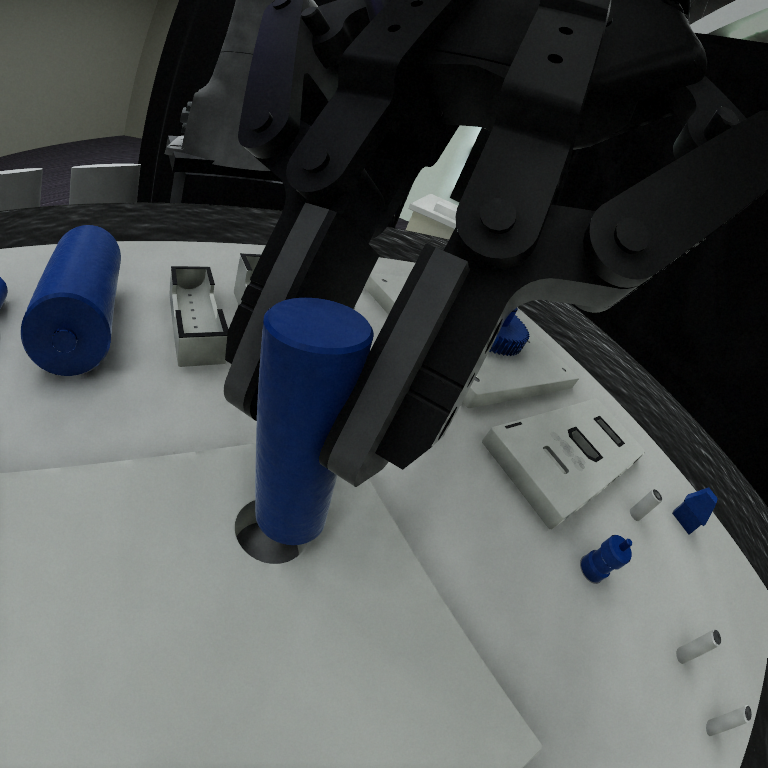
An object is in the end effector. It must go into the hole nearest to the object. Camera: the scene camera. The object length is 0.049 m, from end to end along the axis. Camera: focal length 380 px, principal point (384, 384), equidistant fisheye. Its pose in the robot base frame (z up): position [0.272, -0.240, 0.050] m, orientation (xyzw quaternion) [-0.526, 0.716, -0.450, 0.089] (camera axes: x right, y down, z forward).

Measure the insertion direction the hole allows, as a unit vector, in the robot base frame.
[0.00, 0.00, -1.00]

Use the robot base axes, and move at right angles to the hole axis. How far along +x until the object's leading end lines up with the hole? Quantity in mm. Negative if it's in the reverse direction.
-0.7

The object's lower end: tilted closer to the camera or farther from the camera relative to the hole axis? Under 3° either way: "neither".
neither

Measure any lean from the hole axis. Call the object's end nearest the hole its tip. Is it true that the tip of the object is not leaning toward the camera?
No

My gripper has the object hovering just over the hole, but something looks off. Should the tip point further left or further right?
Further left.

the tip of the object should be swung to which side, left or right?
left

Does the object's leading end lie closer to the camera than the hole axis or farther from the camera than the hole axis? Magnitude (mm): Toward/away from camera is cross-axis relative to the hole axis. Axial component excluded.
Farther, 2.8 mm

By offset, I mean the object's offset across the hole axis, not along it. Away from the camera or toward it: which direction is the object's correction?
Toward the camera.
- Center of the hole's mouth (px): (272, 529)
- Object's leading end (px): (290, 515)
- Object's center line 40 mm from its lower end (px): (311, 369)
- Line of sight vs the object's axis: 33°
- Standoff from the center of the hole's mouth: 3.8 mm
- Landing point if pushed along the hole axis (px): (288, 523)
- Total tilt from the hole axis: 7°
